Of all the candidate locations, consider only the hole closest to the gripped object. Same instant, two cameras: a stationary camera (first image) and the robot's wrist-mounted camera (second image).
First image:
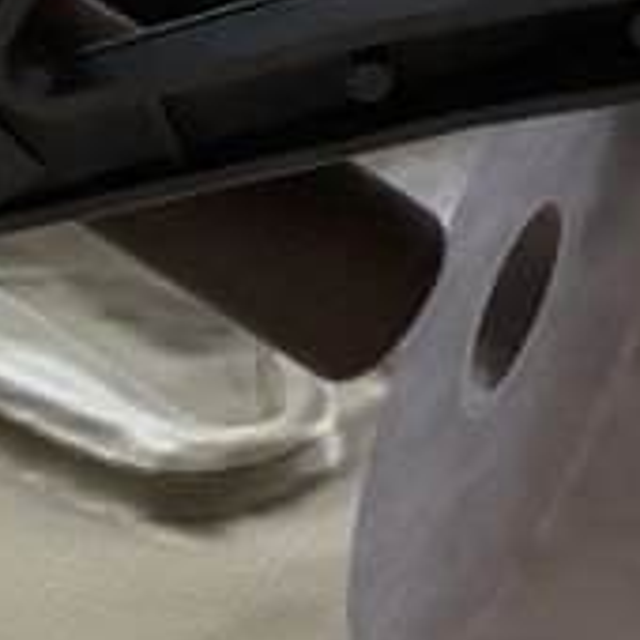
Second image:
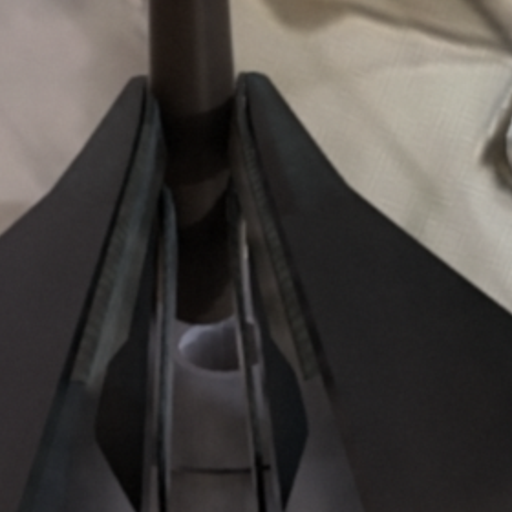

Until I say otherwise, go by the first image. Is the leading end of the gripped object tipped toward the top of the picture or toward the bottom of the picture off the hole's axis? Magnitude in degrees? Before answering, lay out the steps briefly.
Leading end at (396, 307)
10 mm back along its center line: (278, 232)
If it were straight, that would be at (262, 255)
The difference has a component of 27.4 px toward the top of the picture
At about 14.43 px/mm, that's 27.4 / 14.43 = 1.9 mm
Its tail end leans asin(1.9 / 10) = 11° that way, so its leading end points toward the bottom of the picture
Final answer: 11° down

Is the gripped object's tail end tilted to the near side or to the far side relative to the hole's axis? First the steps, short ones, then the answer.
If it were straight, the gripped object would be seen about 78° from end-on
It's seen about 72° from end-on
Its tail end leans 78 - 72 = 6° to the near side, so its leading end points to the far side
Final answer: near side

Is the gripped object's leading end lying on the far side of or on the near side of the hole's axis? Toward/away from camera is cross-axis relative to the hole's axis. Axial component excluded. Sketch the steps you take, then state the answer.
The first image: leading end at (396, 307), hole at (514, 300)
The second image: leading end at (202, 299), hole at (225, 344)
Let g be the gap along the axis, d the offset away from the first image's camera, and s the offset downward in the first image
s ≈ 3.5 mm
In the first image it looks 7.5 mm out along the axis: 0.97 g + 0.25 d = 7.5
In the second image it looks -3.5 mm across the axis (right is positive): 0.88 d - 0.47 s = -3.5
Solving: g = 8.3 mm, d = -2.1 mm
Final answer: near side
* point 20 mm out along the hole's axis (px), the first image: (253, 198)
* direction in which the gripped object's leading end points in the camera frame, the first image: [0.72, 0.51, 0.48]
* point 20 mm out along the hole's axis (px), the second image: (222, 247)
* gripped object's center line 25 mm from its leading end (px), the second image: (196, 185)
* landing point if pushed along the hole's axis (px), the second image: (204, 337)
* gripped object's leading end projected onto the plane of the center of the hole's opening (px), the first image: (503, 348)

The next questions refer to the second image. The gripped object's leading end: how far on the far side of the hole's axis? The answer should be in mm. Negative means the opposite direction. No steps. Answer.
+2.2

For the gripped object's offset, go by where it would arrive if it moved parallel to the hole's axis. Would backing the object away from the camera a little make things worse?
Yes
